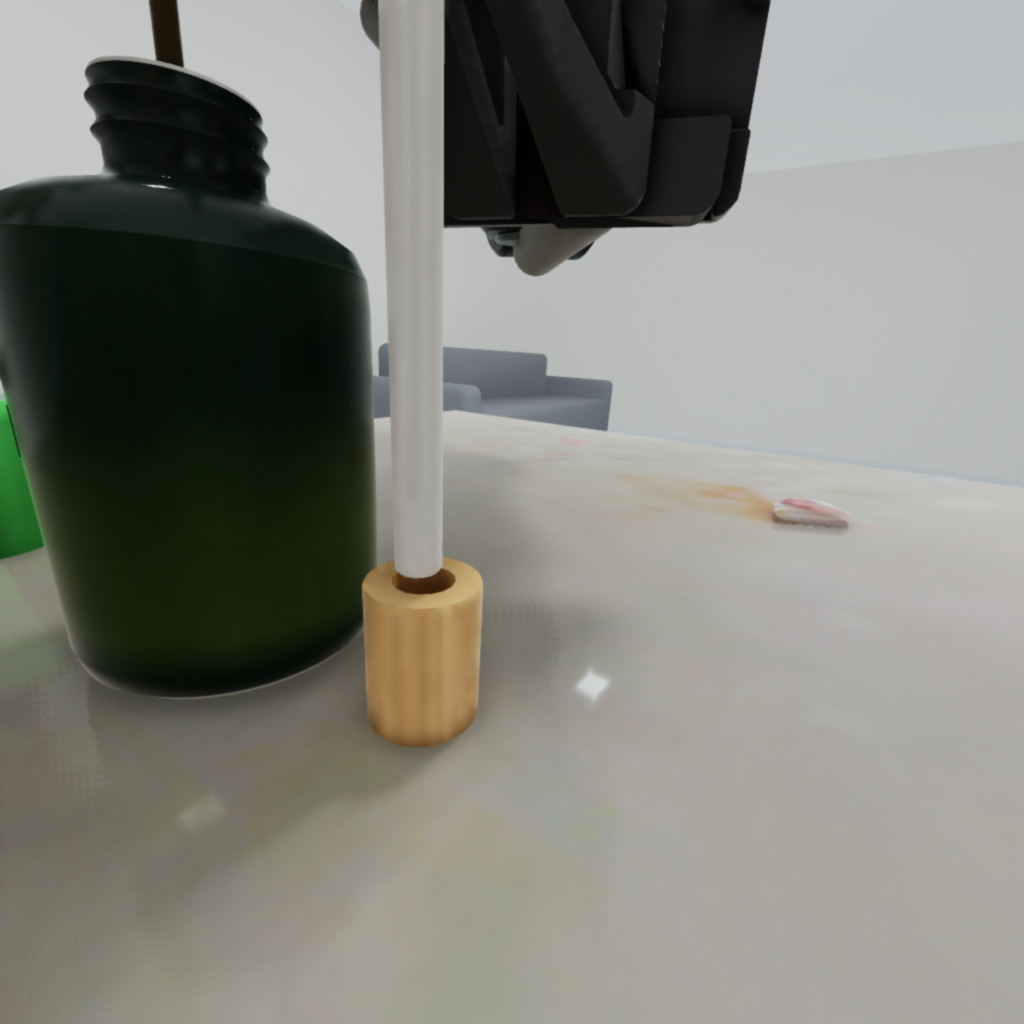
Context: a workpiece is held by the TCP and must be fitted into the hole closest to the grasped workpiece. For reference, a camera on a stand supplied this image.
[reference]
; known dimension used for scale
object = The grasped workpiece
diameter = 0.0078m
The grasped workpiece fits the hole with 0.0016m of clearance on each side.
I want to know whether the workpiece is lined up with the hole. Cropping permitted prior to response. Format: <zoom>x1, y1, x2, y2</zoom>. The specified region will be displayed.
<zoom>320, 420, 570, 670</zoom>
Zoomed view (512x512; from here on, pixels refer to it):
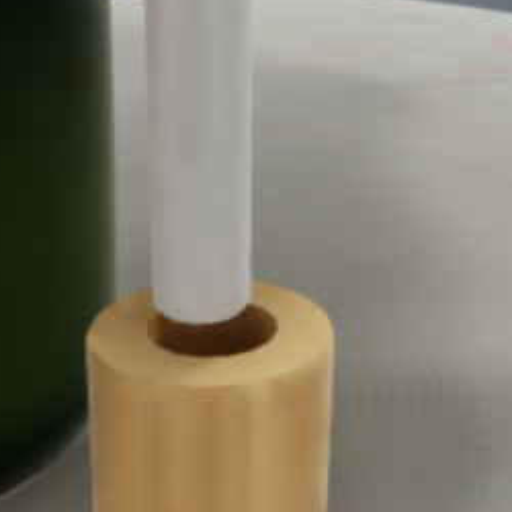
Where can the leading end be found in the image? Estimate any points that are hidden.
[202, 306]
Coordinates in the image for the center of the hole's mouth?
[212, 326]
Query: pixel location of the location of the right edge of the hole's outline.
[278, 325]
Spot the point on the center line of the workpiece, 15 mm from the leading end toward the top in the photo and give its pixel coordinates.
[200, 131]
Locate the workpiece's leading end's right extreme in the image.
[250, 304]
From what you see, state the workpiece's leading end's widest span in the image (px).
97
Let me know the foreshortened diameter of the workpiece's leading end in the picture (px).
40
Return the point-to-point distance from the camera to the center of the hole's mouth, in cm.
8.7 cm
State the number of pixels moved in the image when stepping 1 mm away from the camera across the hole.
5.2
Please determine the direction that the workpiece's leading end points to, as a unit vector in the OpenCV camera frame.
[-0.05, 0.95, 0.31]
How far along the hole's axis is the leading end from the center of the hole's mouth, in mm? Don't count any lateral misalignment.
2.7 mm
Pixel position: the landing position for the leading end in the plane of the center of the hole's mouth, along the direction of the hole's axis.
[202, 335]
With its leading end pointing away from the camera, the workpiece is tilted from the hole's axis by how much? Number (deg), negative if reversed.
0
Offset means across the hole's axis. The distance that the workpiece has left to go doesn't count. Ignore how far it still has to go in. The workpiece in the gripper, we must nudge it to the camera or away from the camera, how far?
Away from the camera, 1.6 mm.
